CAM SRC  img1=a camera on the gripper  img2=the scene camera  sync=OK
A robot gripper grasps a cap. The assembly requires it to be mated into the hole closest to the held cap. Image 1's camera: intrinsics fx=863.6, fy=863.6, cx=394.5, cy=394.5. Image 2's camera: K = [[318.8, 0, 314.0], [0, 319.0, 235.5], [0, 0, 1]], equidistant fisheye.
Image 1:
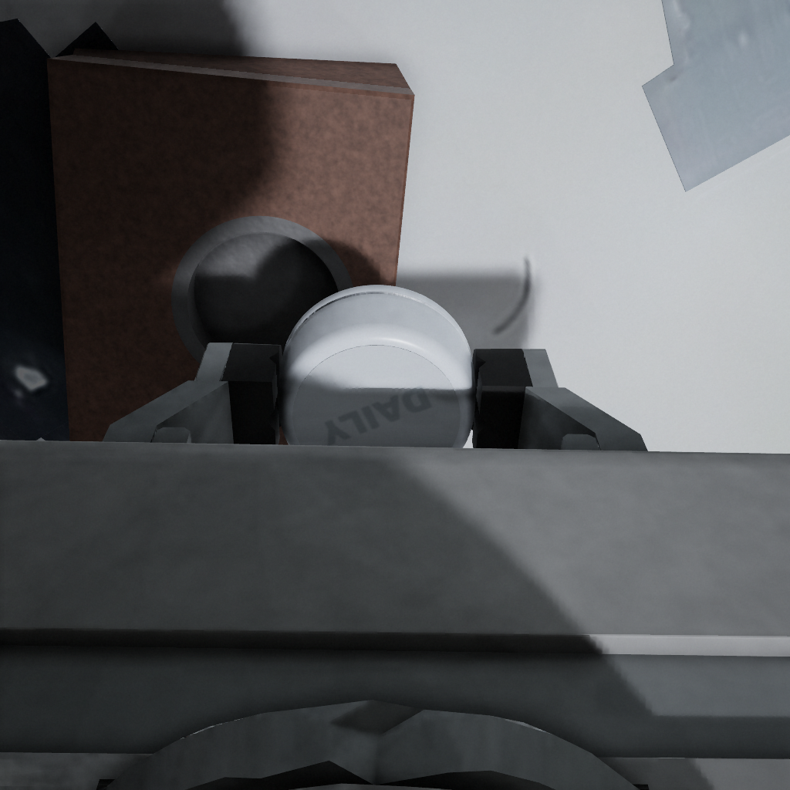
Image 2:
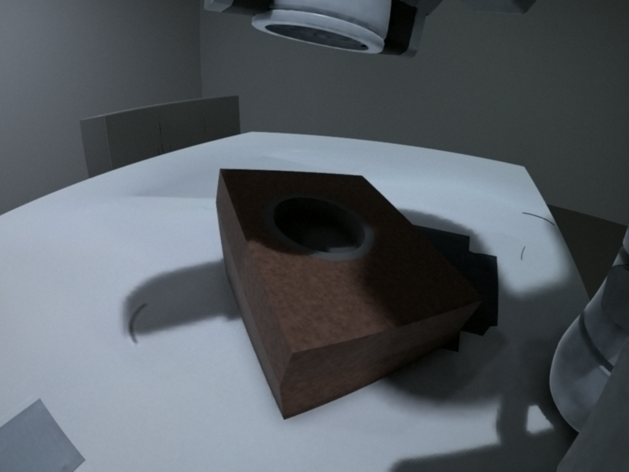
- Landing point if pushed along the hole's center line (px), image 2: [266, 244]
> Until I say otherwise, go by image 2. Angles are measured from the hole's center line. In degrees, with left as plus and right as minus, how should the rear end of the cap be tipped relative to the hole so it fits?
-3°
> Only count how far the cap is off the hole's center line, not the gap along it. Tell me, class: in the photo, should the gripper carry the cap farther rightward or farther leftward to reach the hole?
It should carry it farther rightward.
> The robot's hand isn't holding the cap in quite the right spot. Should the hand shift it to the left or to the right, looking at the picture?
It should shift it to the right.
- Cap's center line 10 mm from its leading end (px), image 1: [377, 395]
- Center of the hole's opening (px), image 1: [264, 307]
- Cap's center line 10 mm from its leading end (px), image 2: [324, 7]
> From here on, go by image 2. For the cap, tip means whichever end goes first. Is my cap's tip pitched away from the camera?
No.
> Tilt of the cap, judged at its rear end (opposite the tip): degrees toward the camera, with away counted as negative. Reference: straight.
-7°
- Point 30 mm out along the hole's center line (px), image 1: [252, 342]
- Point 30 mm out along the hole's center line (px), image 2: [338, 165]
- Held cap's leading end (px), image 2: [316, 37]
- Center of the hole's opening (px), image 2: [319, 222]
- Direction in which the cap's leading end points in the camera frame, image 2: [-0.21, 0.87, 0.45]
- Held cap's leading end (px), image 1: [377, 371]
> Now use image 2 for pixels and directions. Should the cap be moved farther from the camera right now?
Yes
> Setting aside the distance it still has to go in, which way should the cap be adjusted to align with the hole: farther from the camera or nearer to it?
Farther
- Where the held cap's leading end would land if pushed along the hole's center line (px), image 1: [372, 269]
